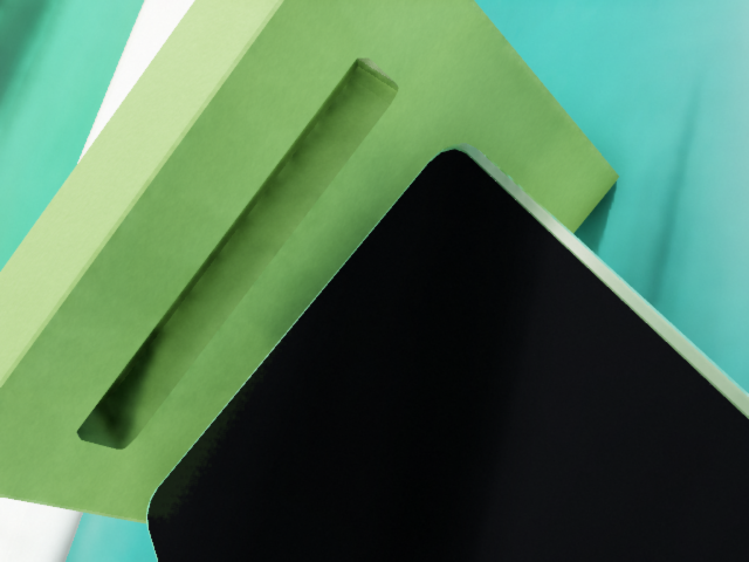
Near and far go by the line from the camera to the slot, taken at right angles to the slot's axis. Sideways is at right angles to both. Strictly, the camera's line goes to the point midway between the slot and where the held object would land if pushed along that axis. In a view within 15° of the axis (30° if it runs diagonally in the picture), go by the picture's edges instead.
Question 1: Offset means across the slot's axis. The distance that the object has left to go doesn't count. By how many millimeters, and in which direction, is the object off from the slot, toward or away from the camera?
0.7 mm away from the camera

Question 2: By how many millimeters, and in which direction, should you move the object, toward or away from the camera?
0.7 mm toward the camera

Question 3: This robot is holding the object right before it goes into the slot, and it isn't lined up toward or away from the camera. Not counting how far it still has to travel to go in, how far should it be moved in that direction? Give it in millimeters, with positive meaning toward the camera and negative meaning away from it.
+0.7 mm

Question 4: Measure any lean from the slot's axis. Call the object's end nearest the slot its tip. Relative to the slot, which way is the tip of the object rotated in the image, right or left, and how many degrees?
Right, 6 degrees

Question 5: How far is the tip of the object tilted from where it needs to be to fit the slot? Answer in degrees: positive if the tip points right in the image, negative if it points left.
+6°

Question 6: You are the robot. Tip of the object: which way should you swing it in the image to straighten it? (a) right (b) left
b

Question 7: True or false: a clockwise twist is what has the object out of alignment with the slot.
False
